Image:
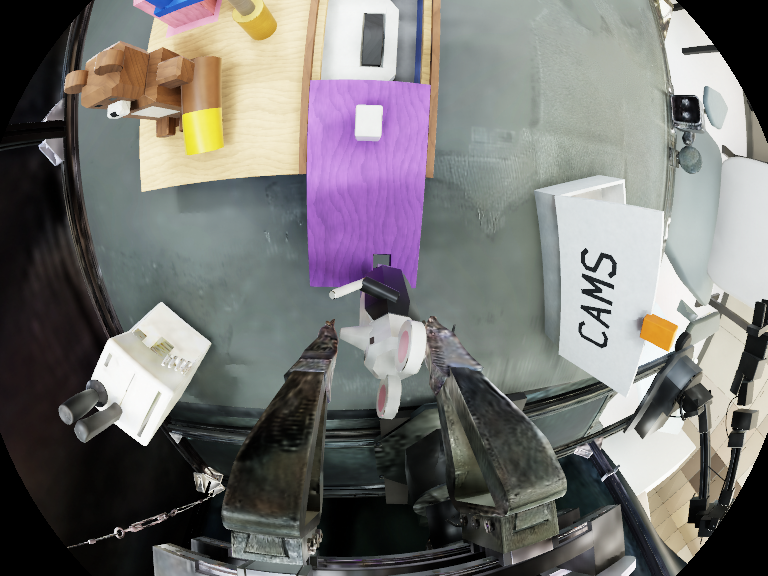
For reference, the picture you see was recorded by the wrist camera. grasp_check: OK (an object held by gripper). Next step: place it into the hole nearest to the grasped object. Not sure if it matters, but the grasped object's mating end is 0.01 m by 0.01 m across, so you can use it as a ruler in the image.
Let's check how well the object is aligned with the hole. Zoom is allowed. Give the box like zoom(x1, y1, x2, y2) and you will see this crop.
zoom(330, 220, 430, 320)
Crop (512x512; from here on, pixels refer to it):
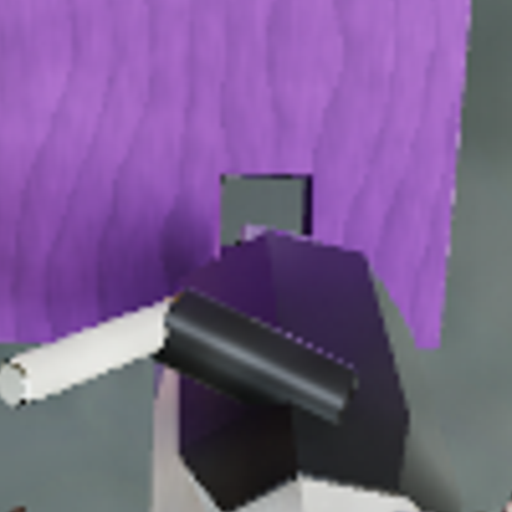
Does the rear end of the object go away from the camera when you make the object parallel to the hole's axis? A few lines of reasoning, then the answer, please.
If it were straight, the object would be seen about 21° from end-on
It's seen about 25° from end-on
Its rear end leans 25 - 21 = 4° away from the camera, so its leading end points toward the camera
Answer: no
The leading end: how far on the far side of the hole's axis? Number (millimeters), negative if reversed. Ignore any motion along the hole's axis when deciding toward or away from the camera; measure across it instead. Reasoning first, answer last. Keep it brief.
Leading end at (270, 255), hole at (264, 219)
Gap along the axis ≈ 9.2 mm
Pushed straight in, it lands at (266, 230)
Its miss has a component of 11.1 px away from the camera
Scale that way ≈ 7.29 px/mm
Offset = 11.1 / 7.29 = 1.5 mm
Answer: 1.5
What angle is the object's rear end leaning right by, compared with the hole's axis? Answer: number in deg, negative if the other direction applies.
-1
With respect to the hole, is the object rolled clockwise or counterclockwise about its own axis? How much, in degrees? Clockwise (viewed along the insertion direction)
12 deg clockwise
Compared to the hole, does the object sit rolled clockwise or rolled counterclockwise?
clockwise
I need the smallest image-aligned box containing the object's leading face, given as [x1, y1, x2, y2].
[230, 219, 311, 291]
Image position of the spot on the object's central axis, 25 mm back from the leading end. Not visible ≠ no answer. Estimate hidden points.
(283, 351)
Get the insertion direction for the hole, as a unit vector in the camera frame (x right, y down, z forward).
[-0.07, -0.41, 0.91]
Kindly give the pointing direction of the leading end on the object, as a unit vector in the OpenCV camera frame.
[-0.06, -0.47, 0.88]
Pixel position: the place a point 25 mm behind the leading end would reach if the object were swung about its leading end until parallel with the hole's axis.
(284, 337)
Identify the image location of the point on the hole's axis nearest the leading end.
(268, 244)
